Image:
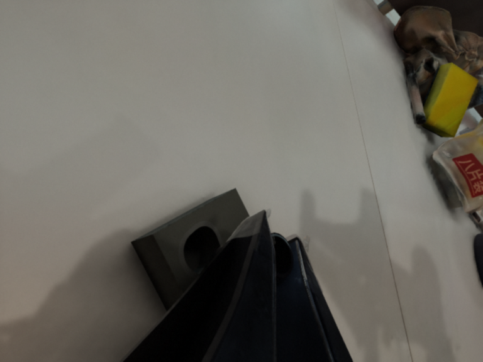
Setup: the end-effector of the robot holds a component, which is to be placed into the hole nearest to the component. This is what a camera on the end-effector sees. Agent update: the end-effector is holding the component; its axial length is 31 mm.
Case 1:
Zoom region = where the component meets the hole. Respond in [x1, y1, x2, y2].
[160, 192, 330, 362]
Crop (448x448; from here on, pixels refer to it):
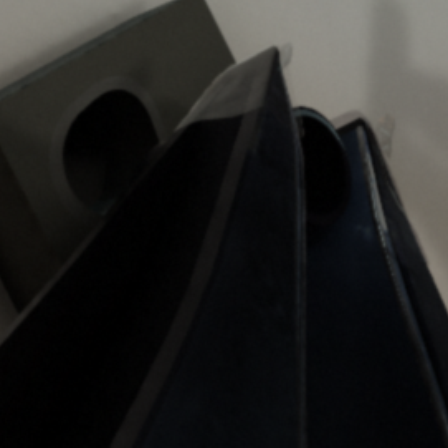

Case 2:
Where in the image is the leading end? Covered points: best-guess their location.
(166, 197)

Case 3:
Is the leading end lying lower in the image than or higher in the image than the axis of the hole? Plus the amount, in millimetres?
8.0 mm lower

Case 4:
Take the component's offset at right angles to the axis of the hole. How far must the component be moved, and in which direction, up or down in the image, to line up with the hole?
8.0 mm up

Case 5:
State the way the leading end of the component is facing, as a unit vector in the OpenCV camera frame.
[-0.66, 0.37, 0.66]

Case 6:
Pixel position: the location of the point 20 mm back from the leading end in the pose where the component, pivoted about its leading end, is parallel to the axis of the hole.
(251, 190)

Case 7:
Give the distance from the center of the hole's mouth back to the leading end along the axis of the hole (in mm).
7.1

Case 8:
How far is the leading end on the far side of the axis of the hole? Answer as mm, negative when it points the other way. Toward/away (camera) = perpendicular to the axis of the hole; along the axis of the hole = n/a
3.8

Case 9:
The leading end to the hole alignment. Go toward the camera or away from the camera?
toward

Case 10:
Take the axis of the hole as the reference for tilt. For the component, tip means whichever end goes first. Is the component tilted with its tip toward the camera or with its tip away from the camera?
It's tilted 4° with its tip toward the camera.

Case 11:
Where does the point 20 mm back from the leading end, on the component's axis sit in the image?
(255, 173)

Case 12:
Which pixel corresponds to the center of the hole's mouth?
(116, 150)

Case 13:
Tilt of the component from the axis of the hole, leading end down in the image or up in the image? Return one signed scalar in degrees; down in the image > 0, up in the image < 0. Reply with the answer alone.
6

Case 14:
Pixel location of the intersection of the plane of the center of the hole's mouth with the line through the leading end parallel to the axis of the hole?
(141, 199)
